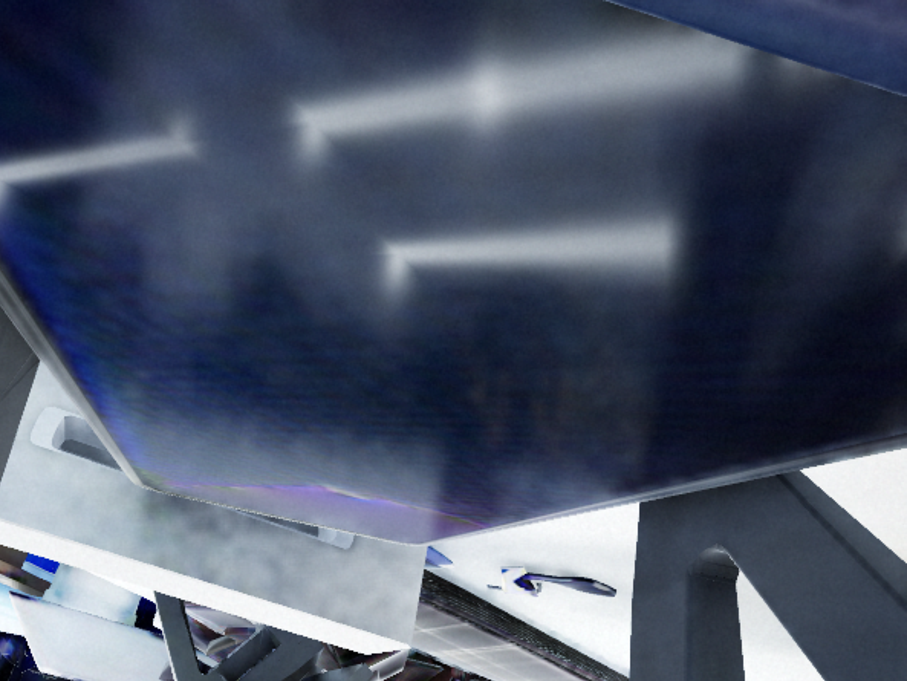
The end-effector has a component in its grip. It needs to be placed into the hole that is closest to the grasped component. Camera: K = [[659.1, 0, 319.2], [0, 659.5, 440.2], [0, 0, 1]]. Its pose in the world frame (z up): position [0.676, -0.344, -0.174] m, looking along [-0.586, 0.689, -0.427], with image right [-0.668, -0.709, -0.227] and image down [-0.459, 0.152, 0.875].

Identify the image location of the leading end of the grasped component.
(282, 503)
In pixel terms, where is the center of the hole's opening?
(204, 480)
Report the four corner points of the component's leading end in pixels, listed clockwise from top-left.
(156, 459), (410, 515), (405, 546), (147, 490)
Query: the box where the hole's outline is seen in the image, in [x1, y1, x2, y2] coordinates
[51, 416, 339, 540]
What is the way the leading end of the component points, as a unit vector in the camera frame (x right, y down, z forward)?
[-0.16, 0.22, 0.96]
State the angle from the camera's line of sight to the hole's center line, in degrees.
19.7
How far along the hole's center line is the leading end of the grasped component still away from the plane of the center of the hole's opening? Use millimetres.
6.2 mm
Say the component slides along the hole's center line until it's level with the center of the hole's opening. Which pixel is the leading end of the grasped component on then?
(276, 509)
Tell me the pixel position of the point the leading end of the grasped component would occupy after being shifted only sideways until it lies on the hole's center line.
(208, 473)
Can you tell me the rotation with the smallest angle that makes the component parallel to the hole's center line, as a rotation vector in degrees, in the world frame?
[10, 5, -8]
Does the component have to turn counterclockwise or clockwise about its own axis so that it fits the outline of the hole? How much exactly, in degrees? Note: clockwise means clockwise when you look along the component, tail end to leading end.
4.8 degrees clockwise
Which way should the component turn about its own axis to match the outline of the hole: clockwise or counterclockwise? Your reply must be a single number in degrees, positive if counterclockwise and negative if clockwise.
-4.8
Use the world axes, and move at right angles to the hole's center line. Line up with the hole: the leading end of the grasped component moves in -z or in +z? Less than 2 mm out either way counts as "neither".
neither
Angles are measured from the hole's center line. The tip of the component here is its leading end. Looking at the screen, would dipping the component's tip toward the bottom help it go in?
Yes
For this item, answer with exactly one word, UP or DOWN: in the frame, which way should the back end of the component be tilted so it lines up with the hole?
UP
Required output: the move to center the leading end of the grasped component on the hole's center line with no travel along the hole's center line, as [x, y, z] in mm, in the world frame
[18.8, 9.5, -1.1]
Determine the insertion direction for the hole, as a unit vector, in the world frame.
[-0.45, 0.89, 0.00]
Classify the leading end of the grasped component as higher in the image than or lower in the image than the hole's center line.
Lower
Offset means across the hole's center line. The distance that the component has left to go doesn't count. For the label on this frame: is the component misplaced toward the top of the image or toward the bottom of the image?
Bottom
